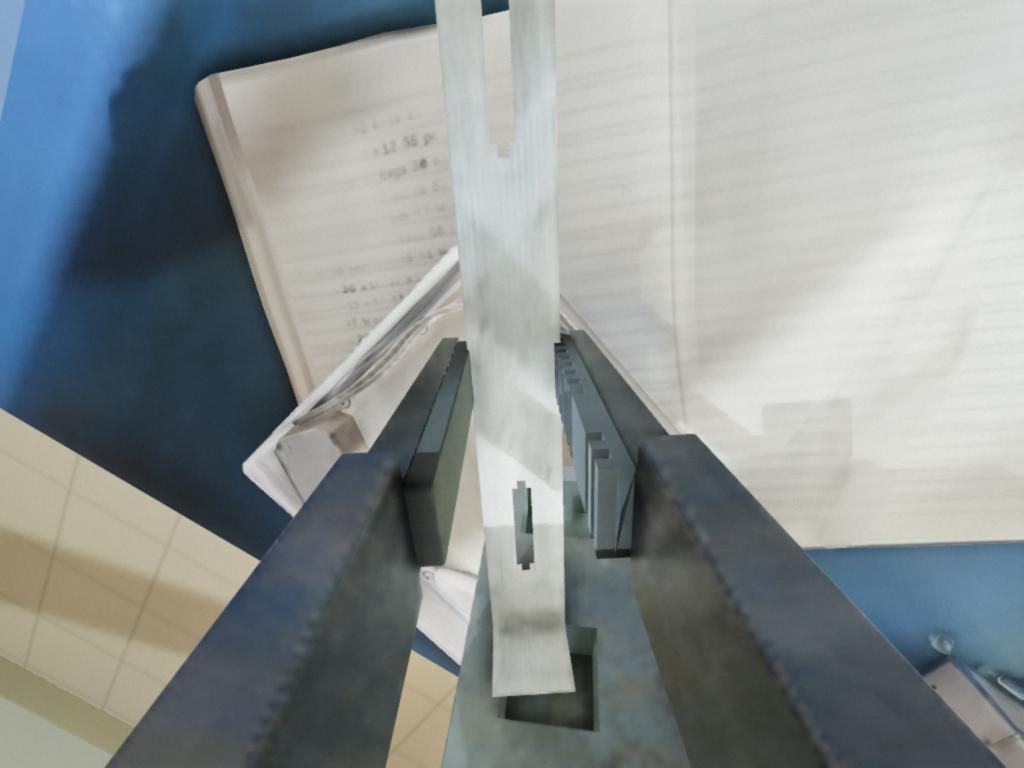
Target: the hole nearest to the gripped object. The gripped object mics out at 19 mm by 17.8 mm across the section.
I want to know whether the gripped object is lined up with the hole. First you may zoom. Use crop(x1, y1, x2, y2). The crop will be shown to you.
crop(320, 388, 700, 768)
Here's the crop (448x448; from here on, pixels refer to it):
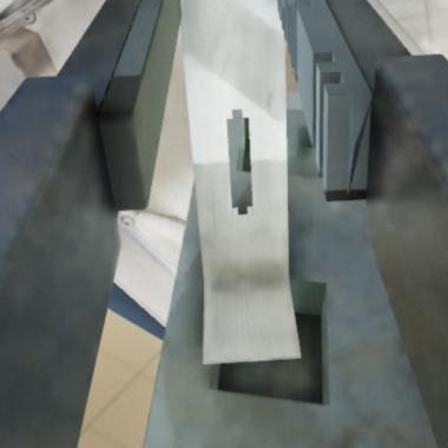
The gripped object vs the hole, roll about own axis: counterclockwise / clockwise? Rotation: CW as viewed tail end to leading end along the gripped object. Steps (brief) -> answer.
Across its leading end, its midline runs from (203, 321) to (294, 315)
Matched to the hole, that would run from (204, 314) to (294, 322)
So it's rolled about 9° counterclockwise
Answer: Counterclockwise
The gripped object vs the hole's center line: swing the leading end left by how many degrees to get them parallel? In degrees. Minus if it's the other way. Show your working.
Leading end at (249, 318)
50 mm back along its center line: (238, 114)
If it were straight, that would be at (242, 185)
The difference has a component of 5.9 px left
At about 6.14 px/mm, that's 5.9 / 6.14 = 1.0 mm
Its tail end leans asin(1.0 / 50) = 1° that way, so its leading end points right
Answer: 1
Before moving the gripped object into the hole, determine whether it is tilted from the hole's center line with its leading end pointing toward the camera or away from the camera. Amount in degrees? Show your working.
If it were straight, the gripped object would be seen about 20° from end-on
It's seen about 38° from end-on
Its tail end leans 38 - 20 = 18° away from the camera, so its leading end points toward the camera
Answer: 18° toward
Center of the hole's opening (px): (271, 332)
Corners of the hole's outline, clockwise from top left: (223, 272), (326, 283), (329, 405), (209, 388)
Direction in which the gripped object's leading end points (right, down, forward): [0.05, 0.94, 0.35]
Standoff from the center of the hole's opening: 7.5 mm
